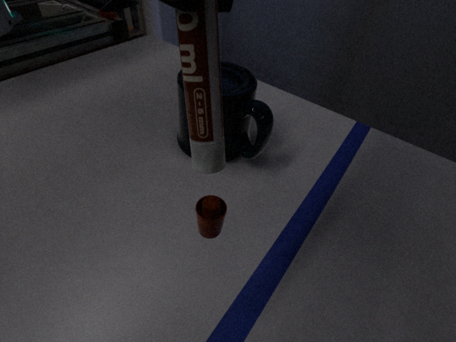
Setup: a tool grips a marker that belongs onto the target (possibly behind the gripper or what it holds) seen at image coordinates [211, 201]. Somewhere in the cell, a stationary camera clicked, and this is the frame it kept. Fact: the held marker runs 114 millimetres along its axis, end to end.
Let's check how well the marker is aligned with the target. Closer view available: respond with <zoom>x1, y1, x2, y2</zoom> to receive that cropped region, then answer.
<zoom>110, 90, 280, 260</zoom>
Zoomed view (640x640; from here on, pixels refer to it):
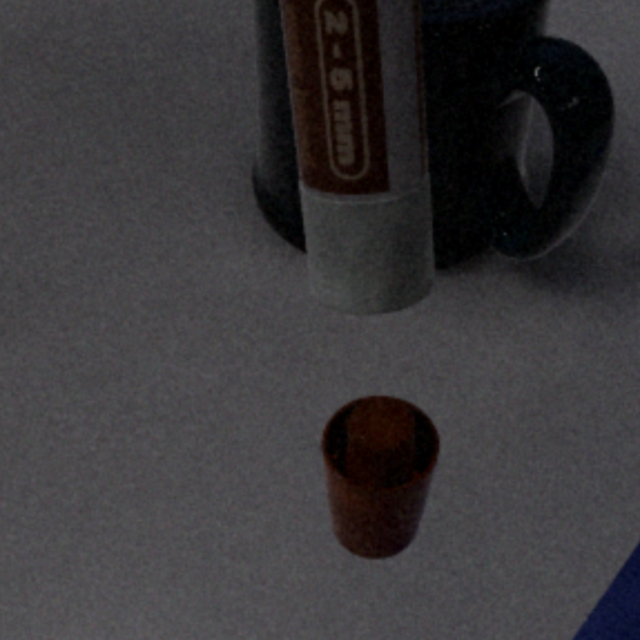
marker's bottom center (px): (373, 286)
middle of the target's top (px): (382, 420)
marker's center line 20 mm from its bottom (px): (362, 152)
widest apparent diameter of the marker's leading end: 123 px
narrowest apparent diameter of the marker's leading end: 56 px
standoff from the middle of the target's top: 19 mm
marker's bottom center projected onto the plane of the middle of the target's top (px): (369, 371)
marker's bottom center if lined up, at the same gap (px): (388, 337)

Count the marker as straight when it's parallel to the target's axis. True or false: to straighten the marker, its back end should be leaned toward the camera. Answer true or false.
true

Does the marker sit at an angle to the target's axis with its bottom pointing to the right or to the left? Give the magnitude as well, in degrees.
right, 6.7°

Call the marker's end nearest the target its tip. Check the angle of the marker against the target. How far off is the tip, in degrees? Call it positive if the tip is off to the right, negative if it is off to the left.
+6.7°

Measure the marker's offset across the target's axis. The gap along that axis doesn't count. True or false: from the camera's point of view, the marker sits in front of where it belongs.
False

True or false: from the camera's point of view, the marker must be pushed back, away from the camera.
False
